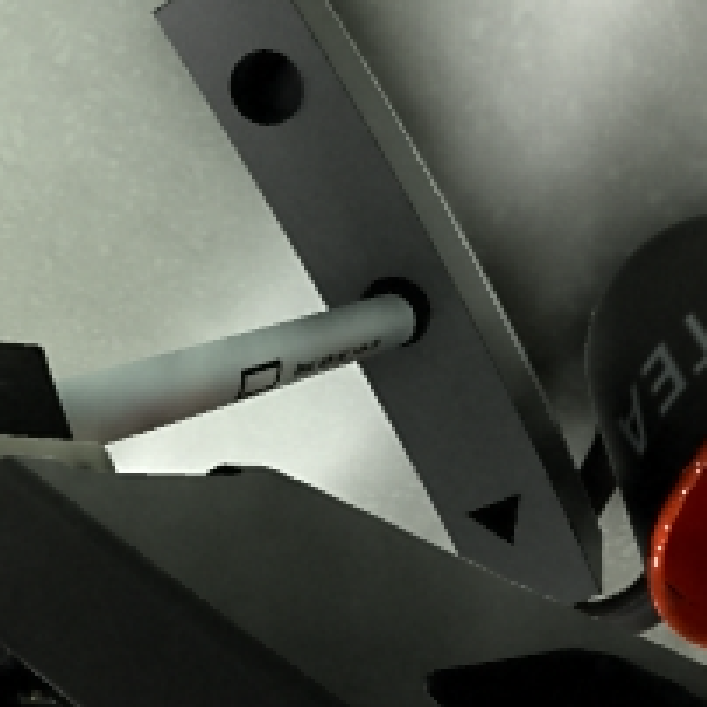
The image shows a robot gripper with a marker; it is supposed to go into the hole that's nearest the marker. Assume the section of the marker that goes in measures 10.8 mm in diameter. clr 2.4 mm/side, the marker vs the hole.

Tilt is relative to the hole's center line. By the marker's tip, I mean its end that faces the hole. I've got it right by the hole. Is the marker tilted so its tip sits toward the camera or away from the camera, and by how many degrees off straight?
Tip away from the camera, 2°
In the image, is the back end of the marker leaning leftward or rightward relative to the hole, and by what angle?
Leftward, 23°
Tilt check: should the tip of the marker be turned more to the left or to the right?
left
